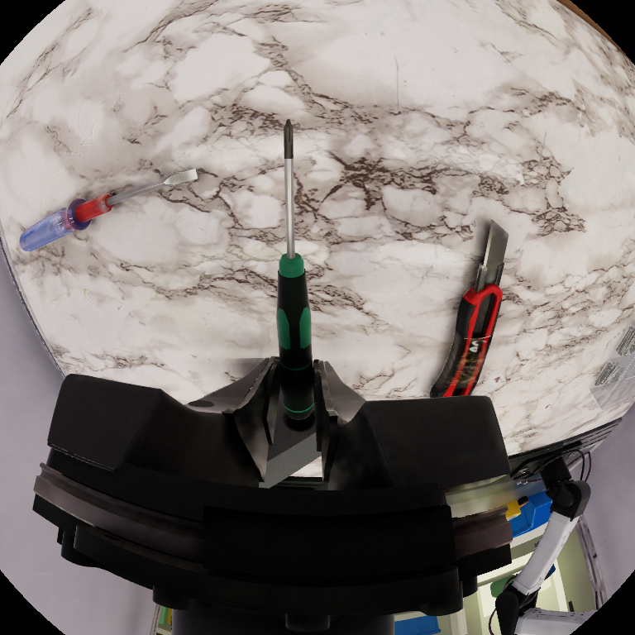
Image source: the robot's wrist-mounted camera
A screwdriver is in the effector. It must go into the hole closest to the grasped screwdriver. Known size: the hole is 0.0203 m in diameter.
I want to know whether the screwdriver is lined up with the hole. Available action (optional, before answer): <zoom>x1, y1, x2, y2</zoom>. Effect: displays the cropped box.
<zoom>220, 340, 360, 480</zoom>
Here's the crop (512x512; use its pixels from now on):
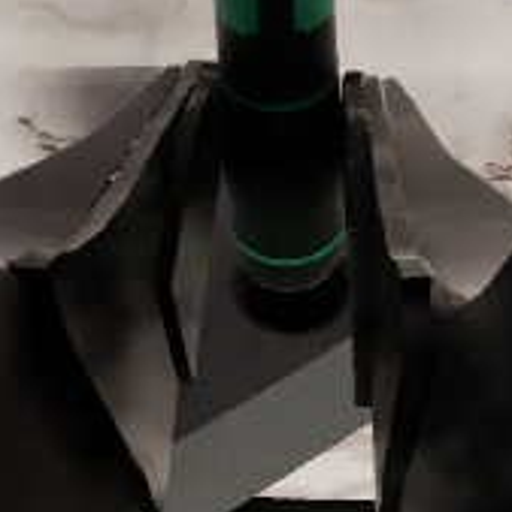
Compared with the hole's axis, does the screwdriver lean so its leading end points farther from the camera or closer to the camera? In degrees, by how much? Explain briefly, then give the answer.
If it were straight, the screwdriver would be seen about 37° from end-on
It's seen about 32° from end-on
Its rear end leans 37 - 32 = 5° closer to the camera, so its leading end points farther from the camera
So: 5° farther
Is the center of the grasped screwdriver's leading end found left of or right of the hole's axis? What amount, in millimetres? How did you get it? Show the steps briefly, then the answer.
Leading end at (289,252), hole at (293,284)
Gap along the axis ≈ 12.1 mm
Pushed straight in, it lands at (292,292)
Its miss has a component of 1.7 px left
Scale that way ≈ 5.6 px/mm
Offset = 1.7 / 5.6 = 0.3 mm
So: 0.3 mm left
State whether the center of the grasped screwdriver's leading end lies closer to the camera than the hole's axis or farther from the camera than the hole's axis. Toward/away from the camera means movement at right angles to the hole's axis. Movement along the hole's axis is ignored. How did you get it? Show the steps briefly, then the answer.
Leading end at (289,252), hole at (293,284)
Gap along the axis ≈ 12.1 mm
Pushed straight in, it lands at (292,292)
Its miss has a component of 7.5 px closer to the camera
Scale that way ≈ 4.48 px/mm
Offset = 7.5 / 4.48 = 1.7 mm
So: Closer
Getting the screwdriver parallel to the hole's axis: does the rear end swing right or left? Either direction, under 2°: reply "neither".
neither
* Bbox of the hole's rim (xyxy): [236, 240, 350, 331]
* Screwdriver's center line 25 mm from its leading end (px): (283,166)
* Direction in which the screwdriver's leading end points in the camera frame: [-0.02, 0.77, 0.64]
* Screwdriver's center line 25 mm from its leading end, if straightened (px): (282,155)
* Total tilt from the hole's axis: 5°
